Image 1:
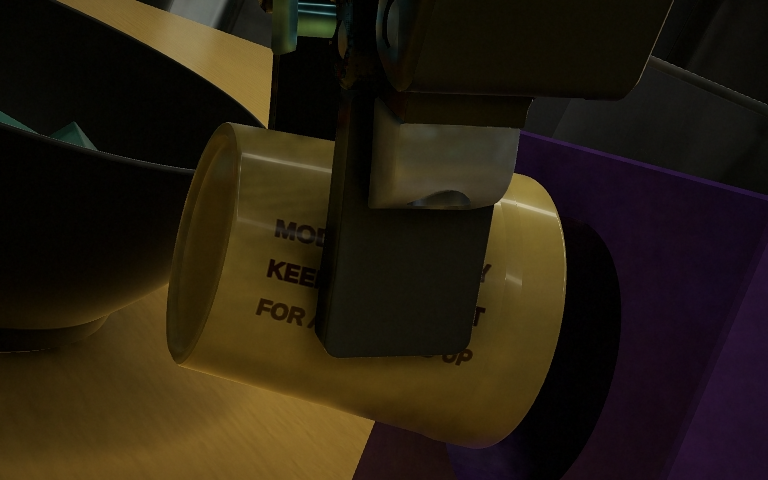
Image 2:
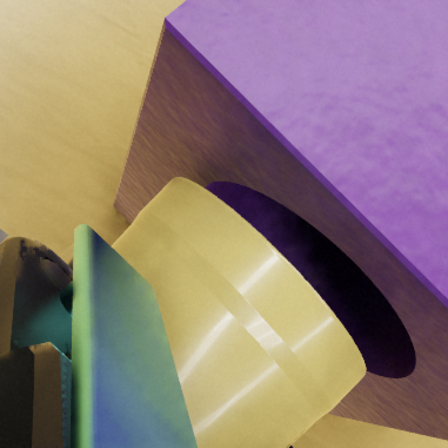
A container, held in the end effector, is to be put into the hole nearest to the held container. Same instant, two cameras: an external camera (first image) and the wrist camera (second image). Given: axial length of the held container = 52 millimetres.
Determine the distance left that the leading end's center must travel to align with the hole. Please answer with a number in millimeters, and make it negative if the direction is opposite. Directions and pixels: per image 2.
-5.3
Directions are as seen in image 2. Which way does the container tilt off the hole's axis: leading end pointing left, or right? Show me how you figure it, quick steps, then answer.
Leading end at [264, 276]
10 mm back along its center line: [222, 318]
If it were straight, that would be at [224, 320]
The difference has a component of 3.0 px left
At about 6.14 px/mm, that's 3.0 / 6.14 = 0.5 mm
Its tail end leans asin(0.5 / 10) = 3° that way, so its leading end points right
So: right
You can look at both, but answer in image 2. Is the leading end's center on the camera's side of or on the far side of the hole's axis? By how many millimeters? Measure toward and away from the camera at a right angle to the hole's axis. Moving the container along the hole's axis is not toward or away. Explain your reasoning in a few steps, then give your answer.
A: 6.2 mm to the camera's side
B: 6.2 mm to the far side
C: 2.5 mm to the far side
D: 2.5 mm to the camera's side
Image 2: leading end at [264, 276], hole at [299, 282]
Image 1: leading end at [492, 309], hole at [523, 358]
Let g be the gap along the axis, d the offset away from image 2's camera, and s the offset to the right in image 2
s ≈ -5.3 mm
In image 2 it looks 3.1 mm out along the axis: 0.95 g + 0.3 d + 0.01 s = 3.1
In image 1 it looks -6.3 mm across the axis (down is positive): 1.0 d + 0.01 s = -6.3
Solving: g = 5.3 mm, d = -6.2 mm
So: A
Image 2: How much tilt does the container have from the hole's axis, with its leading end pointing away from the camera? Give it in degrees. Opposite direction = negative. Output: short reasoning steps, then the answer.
Leading end at [264, 276]
10 mm back along its center line: [222, 318]
If it were straight, that would be at [224, 320]
The difference has a component of 1.3 px away from the camera
At about 1.17 px/mm, that's 1.3 / 1.17 = 1.1 mm
Its tail end leans asin(1.1 / 10) = 6° that way, so its leading end points towards the camera
So: -6
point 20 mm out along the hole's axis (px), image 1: [422, 326]
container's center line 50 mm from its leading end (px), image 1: [209, 253]
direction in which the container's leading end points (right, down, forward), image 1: [0.91, 0.20, 0.37]
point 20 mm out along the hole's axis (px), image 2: [224, 368]
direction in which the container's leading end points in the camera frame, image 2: [0.71, -0.66, 0.25]
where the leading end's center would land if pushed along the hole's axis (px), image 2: [284, 254]
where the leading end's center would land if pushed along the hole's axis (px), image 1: [517, 318]
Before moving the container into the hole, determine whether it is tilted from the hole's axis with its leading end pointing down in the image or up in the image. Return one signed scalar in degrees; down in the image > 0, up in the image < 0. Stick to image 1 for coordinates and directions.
-6
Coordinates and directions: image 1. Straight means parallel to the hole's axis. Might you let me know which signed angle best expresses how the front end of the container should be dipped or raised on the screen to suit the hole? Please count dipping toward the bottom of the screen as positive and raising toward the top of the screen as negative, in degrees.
+6°
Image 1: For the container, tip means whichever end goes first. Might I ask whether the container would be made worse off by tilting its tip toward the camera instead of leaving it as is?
Yes
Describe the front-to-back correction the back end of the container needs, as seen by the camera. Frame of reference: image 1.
Leaning toward the camera
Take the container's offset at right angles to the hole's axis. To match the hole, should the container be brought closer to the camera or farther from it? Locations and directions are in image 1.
Closer
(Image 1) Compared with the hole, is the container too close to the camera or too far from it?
Too far
